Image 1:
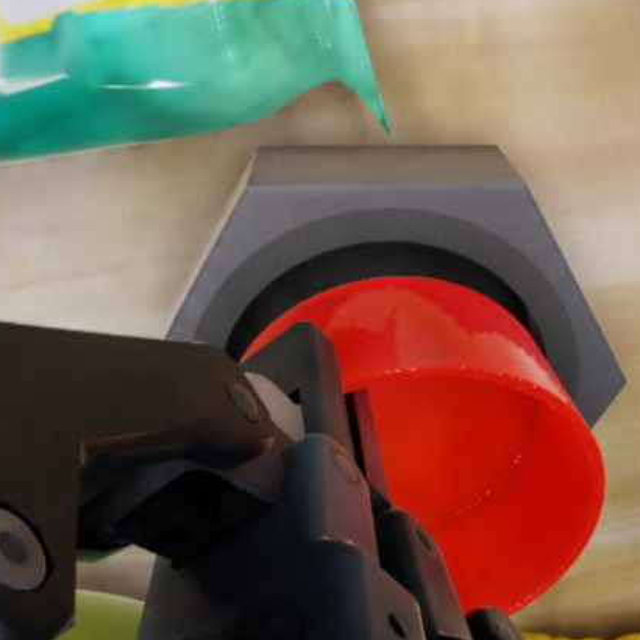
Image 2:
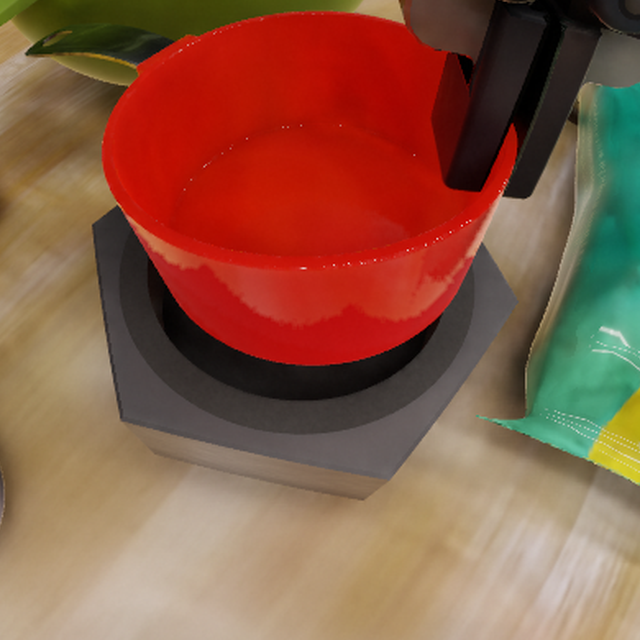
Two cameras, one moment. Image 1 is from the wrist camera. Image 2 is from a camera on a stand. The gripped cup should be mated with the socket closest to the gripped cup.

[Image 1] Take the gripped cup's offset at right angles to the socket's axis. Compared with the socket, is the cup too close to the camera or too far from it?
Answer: Too close
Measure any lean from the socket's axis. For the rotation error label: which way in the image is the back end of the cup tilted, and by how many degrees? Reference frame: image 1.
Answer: Right, 4°
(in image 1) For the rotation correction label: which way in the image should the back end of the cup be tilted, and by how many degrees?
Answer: Left, 4°
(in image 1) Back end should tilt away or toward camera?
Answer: toward
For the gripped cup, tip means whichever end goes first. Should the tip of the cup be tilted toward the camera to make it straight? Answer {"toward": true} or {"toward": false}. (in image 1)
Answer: {"toward": false}
